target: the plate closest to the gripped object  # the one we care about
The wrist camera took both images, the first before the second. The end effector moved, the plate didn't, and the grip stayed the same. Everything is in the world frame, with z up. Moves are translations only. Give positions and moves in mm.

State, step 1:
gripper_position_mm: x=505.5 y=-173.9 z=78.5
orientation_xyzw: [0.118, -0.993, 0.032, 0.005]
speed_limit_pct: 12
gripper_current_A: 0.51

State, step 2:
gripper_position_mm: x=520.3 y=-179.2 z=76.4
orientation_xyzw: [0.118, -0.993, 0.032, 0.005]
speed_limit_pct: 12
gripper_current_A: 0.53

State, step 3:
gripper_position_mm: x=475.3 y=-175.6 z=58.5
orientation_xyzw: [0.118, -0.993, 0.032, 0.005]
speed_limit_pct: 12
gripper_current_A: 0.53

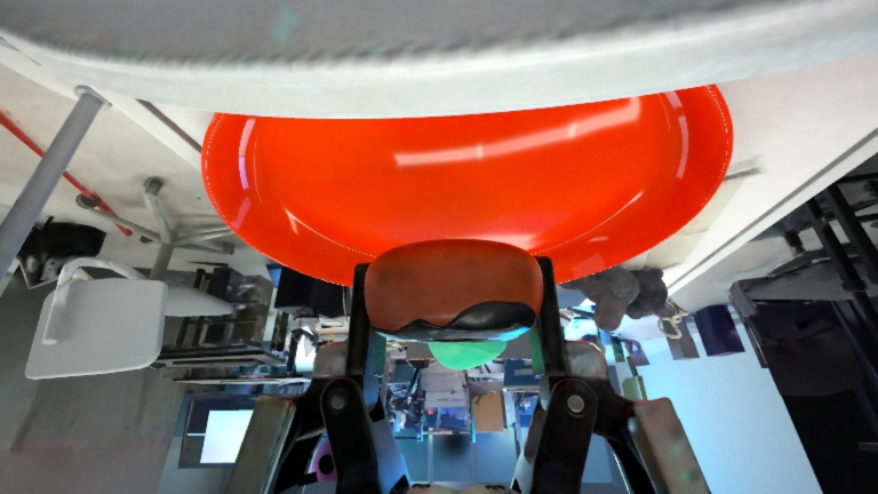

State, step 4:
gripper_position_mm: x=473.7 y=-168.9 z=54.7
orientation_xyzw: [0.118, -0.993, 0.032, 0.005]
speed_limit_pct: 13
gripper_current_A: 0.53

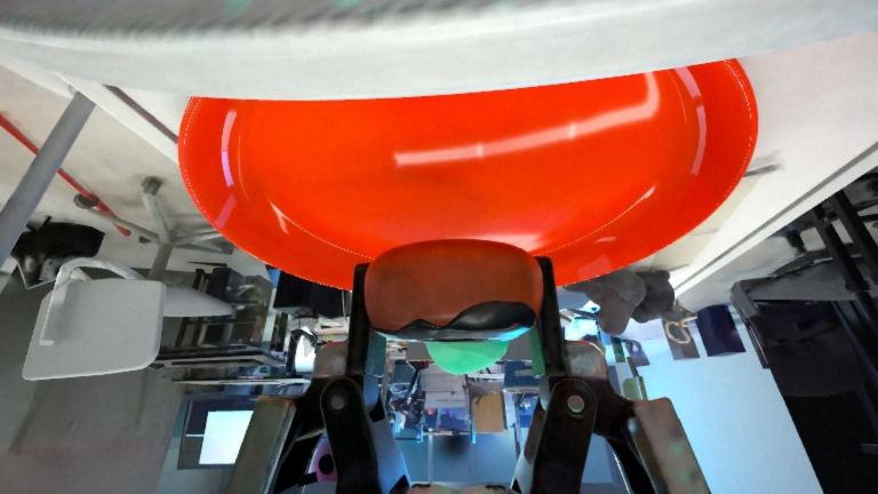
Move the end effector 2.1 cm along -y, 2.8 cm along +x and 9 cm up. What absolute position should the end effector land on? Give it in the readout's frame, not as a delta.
x=501.7 y=-189.9 z=144.7
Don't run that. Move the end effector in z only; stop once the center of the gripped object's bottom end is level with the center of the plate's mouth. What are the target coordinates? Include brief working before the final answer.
Now at x=473.7 y=-168.9 z=54.7
Move by x=0.0 y=0.0 z=-14.9
x: 473.7 + 0.0 = 473.7
y: -168.9 + 0.0 = -168.9
z: 54.7 - 14.9 = 39.8
So: x=473.7 y=-168.9 z=39.8
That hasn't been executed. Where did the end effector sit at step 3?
x=475.3 y=-175.6 z=58.5
